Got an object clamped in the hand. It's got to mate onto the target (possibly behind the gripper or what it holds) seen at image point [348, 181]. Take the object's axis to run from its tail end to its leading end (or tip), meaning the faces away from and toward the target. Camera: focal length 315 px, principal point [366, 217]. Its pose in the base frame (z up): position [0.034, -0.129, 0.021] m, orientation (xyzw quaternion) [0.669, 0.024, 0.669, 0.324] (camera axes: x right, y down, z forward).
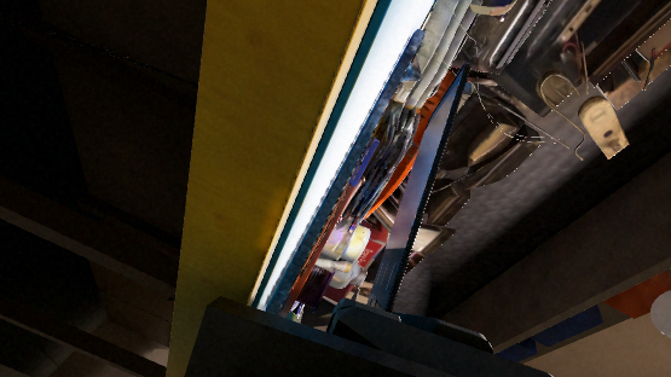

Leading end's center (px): [403, 212]
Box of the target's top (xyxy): [269, 25, 430, 330]
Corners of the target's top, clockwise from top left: [430, 25], [269, 330], [286, 298], [393, 96]
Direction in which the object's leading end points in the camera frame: [-0.94, -0.33, -0.03]
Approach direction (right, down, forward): [-0.88, -0.46, -0.10]
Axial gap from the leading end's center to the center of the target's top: 38 mm
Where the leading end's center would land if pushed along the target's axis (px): [347, 182]

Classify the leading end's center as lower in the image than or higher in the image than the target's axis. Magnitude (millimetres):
0 mm

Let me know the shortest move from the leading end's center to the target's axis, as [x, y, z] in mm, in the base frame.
[0.1, 0.3, 0.0]

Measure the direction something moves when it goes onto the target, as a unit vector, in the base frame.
[0.00, 0.00, -1.00]

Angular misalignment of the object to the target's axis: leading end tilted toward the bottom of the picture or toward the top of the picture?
Down

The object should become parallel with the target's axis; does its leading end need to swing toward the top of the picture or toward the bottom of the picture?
Up

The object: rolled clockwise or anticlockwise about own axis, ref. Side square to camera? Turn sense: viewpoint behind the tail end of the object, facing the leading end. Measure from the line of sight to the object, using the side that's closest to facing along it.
Clockwise

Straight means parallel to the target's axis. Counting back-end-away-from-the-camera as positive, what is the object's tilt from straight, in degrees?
-4 degrees

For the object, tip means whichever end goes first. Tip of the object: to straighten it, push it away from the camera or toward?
Toward

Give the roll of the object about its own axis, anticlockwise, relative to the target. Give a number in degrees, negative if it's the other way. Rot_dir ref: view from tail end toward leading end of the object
0

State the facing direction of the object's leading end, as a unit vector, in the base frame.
[0.01, -0.17, -0.99]
